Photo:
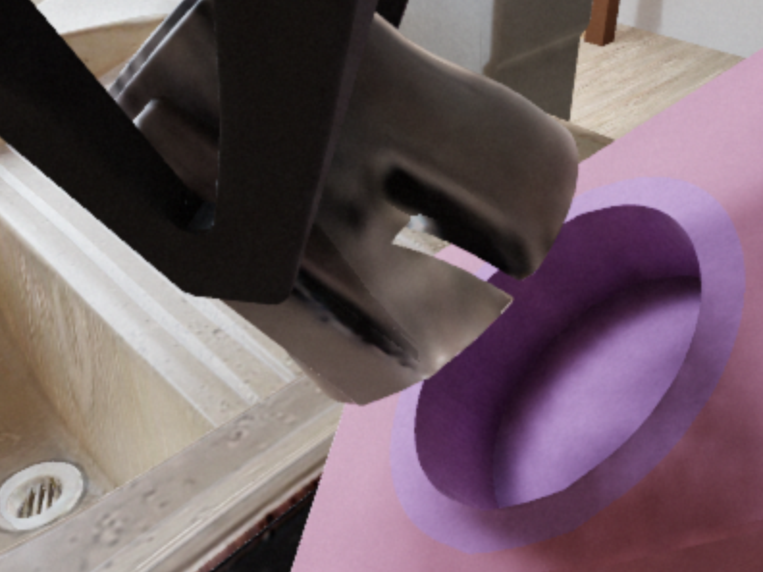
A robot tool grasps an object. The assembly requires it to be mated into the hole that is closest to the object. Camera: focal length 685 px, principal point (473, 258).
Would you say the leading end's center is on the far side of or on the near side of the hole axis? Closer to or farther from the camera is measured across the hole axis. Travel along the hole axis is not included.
far side

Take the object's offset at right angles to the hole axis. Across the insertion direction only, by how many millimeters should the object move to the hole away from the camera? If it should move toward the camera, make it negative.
-4.4 mm

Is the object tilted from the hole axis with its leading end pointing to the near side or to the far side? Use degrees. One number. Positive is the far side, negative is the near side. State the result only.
+1
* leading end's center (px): (438, 258)
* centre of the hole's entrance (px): (539, 343)
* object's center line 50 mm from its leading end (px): (211, 61)
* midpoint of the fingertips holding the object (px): (305, 162)
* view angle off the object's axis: 66°
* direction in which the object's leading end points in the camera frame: [0.67, 0.60, 0.44]
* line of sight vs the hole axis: 56°
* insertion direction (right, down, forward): [0.68, 0.60, 0.43]

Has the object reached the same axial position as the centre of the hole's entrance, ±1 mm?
no
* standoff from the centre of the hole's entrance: 26.1 mm
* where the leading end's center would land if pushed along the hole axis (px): (529, 335)
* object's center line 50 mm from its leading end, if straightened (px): (209, 62)
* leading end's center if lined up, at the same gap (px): (446, 264)
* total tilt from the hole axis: 1°
